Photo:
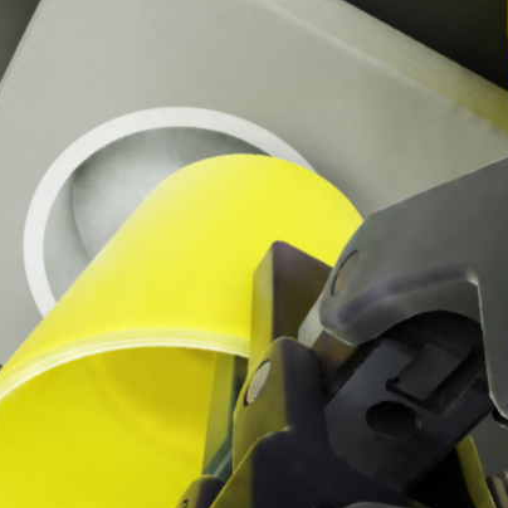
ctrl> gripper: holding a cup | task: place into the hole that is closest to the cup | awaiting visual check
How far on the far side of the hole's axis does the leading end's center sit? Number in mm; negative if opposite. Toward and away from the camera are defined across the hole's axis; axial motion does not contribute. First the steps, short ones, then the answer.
Leading end at (250, 264), hole at (185, 260)
Gap along the axis ≈ 3.9 mm
Pushed straight in, it lands at (252, 256)
Its miss has a component of 18.4 px towards the camera
Scale that way ≈ 4.03 px/mm
Offset = 18.4 / 4.03 = 4.6 mm
Answer: -4.6

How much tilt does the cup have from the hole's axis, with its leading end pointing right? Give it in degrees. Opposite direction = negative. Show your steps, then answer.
Leading end at (250, 264)
30 mm back along its center line: (232, 345)
If it were straight, that would be at (238, 336)
The difference has a component of 4.3 px left
At about 5.17 px/mm, that's 4.3 / 5.17 = 0.8 mm
Its rear end leans asin(0.8 / 30) = 2° that way, so its leading end points right
Answer: 2

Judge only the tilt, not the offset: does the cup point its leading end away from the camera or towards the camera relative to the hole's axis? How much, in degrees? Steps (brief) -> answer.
Leading end at (250, 264)
30 mm back along its center line: (232, 345)
If it were straight, that would be at (238, 336)
The difference has a component of 9.8 px away from the camera
At about 4.52 px/mm, that's 9.8 / 4.52 = 2.2 mm
Its rear end leans asin(2.2 / 30) = 4° that way, so its leading end points towards the camera
Answer: towards, 4°

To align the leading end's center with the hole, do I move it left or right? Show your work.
Leading end at (250, 264), hole at (185, 260)
Gap along the axis ≈ 3.9 mm
Pushed straight in, it lands at (252, 256)
Its miss has a component of 64.2 px right
Scale that way ≈ 4.51 px/mm
Offset = 64.2 / 4.51 = 14.2 mm
Answer: left

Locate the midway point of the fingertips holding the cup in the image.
(308, 320)

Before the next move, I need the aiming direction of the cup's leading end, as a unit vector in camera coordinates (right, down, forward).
[0.07, -0.38, 0.92]

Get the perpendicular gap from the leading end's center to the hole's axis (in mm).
15.0 mm
